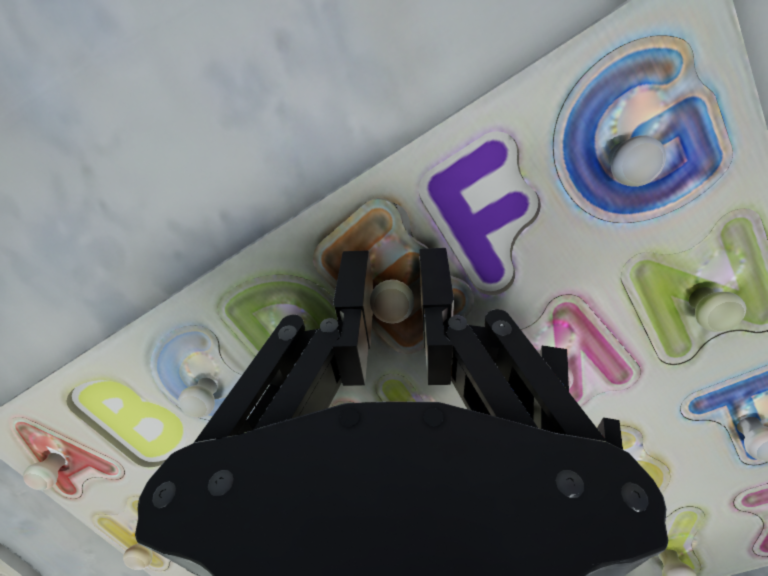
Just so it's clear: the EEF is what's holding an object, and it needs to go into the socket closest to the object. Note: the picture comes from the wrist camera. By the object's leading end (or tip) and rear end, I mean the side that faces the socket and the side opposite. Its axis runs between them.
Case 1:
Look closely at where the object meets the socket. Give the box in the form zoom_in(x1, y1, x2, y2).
zoom_in(230, 60, 550, 380)
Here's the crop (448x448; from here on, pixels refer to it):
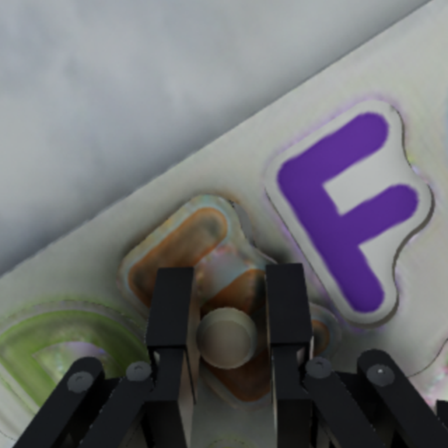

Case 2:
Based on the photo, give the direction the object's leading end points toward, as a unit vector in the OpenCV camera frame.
[0.06, -0.32, 0.95]

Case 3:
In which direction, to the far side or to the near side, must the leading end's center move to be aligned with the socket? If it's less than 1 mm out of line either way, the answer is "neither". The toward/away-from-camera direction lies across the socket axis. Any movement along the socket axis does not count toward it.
far side

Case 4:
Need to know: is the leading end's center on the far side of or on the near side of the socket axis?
near side

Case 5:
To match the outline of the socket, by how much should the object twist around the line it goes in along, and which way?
Clockwise, 8°.

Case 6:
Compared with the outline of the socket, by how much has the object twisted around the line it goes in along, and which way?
Anticlockwise, 8°.

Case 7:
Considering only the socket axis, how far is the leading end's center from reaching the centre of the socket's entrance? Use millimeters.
6.1 mm

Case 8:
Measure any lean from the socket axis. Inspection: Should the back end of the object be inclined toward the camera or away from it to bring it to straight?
The back end should be inclined 7° away from the camera.

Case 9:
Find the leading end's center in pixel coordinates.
(229, 304)

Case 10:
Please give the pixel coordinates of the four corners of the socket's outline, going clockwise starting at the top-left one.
(112, 260), (227, 182), (340, 347), (229, 408)

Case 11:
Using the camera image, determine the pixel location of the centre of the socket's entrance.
(228, 305)

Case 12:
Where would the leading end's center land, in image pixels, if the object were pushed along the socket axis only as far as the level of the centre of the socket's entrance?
(231, 293)

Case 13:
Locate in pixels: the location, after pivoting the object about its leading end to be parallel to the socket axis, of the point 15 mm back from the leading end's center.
(226, 336)
